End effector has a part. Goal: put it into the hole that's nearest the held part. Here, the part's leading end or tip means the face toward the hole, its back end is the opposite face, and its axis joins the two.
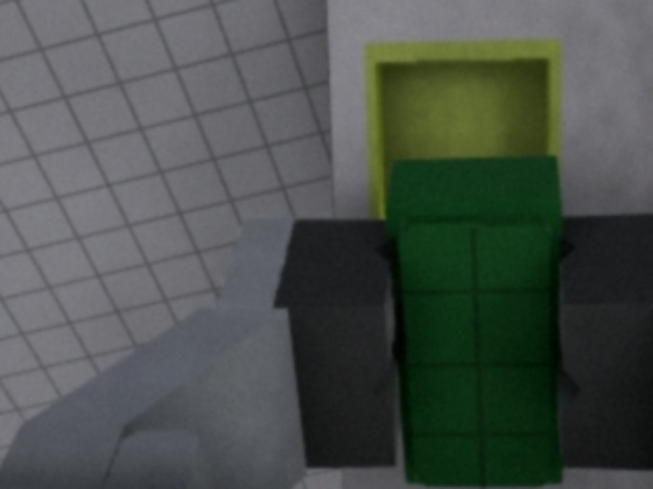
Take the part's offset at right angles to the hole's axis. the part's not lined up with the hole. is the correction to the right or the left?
to the left

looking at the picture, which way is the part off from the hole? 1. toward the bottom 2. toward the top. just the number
1

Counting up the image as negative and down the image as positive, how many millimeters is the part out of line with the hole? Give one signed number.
+4.6 mm

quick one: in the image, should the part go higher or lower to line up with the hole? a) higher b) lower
a

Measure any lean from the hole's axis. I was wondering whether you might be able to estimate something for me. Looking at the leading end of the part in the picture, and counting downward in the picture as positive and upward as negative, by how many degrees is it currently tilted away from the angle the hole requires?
-14.6°
